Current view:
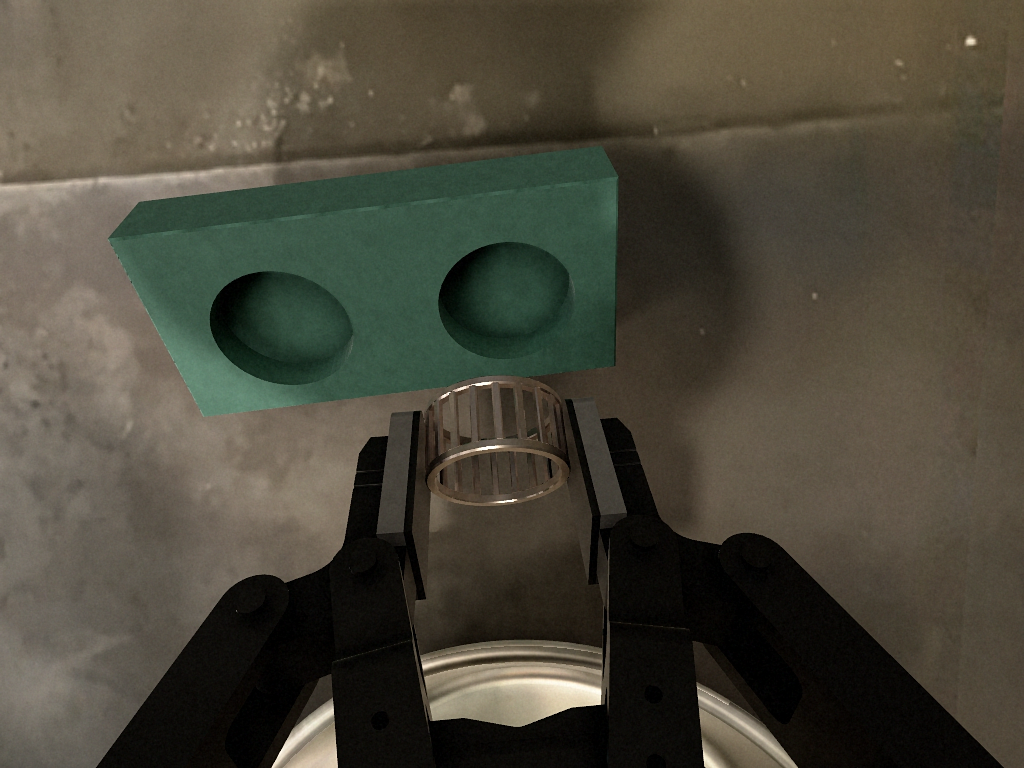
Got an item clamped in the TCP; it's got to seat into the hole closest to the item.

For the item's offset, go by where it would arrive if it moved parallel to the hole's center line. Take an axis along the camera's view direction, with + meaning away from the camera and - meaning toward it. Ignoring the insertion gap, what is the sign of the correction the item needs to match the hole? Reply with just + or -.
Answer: -
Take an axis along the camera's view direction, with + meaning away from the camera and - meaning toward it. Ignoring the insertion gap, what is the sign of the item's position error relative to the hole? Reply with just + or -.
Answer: +
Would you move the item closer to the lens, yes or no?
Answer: Yes
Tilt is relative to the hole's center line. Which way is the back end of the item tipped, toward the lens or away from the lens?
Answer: Away from the lens
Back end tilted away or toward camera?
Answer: away
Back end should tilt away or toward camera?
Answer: toward
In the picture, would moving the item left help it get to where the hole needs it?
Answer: No
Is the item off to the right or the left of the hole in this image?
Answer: The left
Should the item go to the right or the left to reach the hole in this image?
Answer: The right
